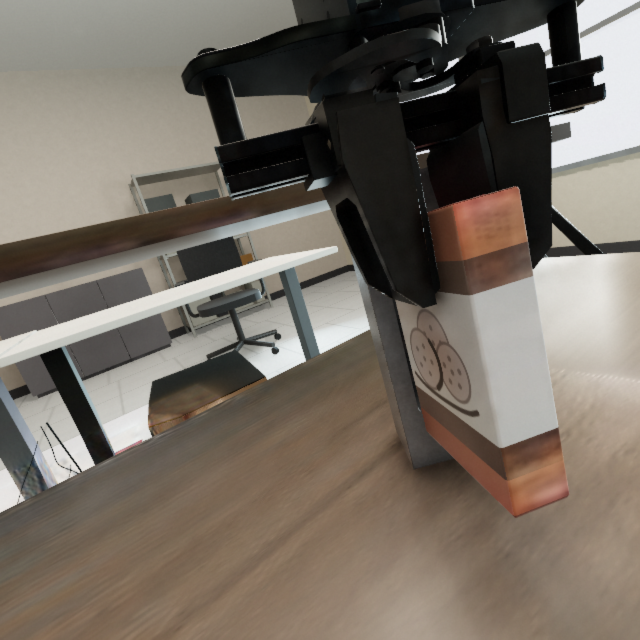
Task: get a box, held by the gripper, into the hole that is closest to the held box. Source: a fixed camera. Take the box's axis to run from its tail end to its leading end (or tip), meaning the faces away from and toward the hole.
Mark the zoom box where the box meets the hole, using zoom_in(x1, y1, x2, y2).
zoom_in(280, 160, 640, 520)
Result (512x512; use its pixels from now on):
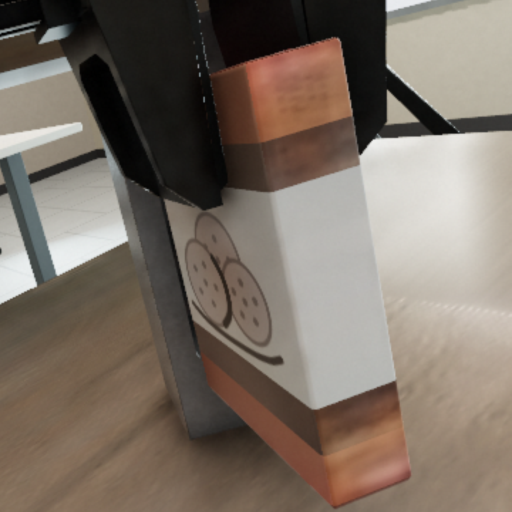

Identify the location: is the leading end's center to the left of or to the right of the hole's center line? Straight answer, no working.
Left

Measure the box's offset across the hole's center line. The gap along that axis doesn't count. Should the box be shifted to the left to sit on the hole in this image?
No

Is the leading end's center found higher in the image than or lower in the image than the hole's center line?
Higher

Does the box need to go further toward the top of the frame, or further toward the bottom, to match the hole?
Further toward the bottom

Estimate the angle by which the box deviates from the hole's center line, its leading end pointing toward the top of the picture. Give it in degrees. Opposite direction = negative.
-6

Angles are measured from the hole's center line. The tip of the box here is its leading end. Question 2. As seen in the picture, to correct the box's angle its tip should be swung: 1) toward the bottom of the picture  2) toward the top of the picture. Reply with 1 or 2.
2

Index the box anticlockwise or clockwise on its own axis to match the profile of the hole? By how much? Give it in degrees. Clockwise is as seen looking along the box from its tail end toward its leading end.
1° anticlockwise

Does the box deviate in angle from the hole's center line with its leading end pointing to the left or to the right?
Left

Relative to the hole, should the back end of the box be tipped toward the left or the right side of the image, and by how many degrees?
Toward the left side, 7 degrees
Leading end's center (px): [204, 242]
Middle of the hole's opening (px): [199, 231]
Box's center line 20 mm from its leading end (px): [247, 259]
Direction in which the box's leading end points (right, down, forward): [-0.16, -0.14, 0.98]
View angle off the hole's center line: 23°
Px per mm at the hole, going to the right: 3.6
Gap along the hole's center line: 14 mm
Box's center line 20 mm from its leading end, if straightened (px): [235, 269]
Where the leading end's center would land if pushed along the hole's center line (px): [187, 227]
